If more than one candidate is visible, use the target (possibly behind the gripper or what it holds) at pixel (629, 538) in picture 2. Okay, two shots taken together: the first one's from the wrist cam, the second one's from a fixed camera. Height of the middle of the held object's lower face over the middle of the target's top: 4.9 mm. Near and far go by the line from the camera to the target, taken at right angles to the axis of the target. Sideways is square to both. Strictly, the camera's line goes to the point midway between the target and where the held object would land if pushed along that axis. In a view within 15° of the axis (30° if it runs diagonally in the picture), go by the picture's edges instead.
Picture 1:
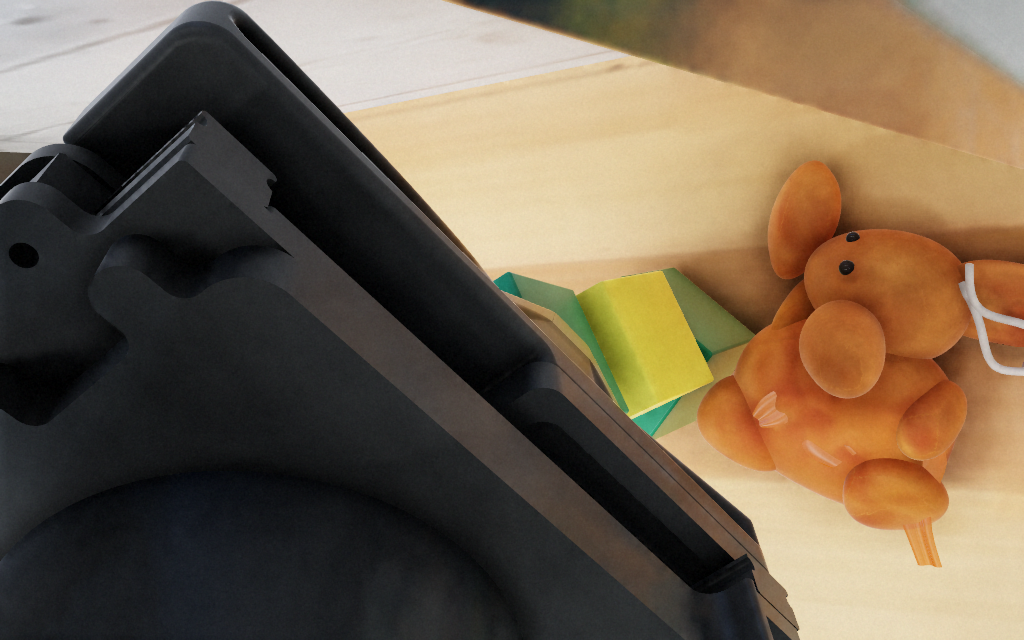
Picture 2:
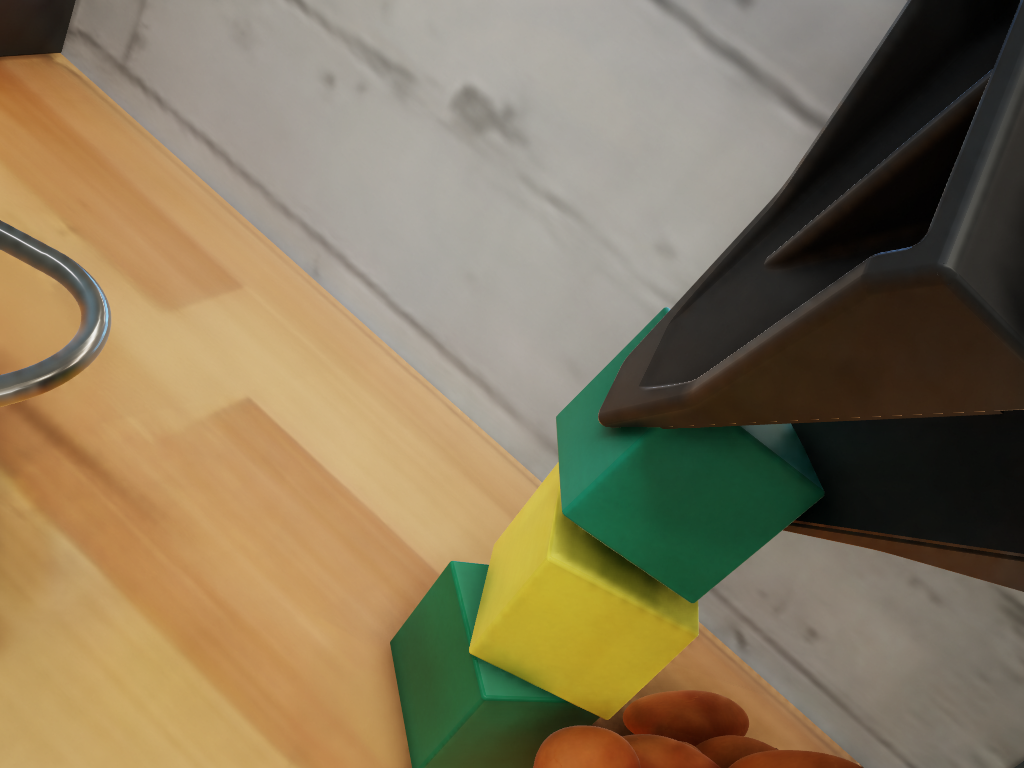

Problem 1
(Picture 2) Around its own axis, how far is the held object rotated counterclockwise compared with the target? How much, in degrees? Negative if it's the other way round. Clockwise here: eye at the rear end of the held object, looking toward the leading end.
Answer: 4
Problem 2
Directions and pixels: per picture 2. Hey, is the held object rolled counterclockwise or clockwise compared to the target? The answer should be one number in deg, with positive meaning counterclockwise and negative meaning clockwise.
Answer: 4
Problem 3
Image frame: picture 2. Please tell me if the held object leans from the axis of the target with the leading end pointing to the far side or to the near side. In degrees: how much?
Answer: 12° to the near side
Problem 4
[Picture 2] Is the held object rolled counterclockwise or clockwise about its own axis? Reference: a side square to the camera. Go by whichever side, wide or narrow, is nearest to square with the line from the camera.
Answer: counterclockwise
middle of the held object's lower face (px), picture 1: (546, 380)
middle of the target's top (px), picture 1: (576, 368)
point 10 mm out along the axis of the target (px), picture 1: (552, 376)
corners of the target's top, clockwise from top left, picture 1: (500, 337), (601, 279), (660, 403), (552, 453)
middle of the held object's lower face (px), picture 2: (620, 506)
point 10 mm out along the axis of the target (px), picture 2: (661, 502)
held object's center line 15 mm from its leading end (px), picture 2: (681, 450)
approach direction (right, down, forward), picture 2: [-0.47, 0.69, 0.55]
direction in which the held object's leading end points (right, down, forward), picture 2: [-0.64, 0.67, 0.38]
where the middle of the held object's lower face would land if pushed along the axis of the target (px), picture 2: (604, 524)
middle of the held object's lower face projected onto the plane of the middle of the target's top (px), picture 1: (558, 377)
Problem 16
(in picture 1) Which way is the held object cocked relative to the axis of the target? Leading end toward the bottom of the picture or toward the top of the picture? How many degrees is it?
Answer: 10° down
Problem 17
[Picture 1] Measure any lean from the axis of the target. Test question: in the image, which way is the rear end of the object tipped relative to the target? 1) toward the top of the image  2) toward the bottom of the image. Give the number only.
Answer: 1
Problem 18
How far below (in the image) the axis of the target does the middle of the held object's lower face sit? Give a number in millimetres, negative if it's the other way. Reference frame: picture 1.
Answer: 1
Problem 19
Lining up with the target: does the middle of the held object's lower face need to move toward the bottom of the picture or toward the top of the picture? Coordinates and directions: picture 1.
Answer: up
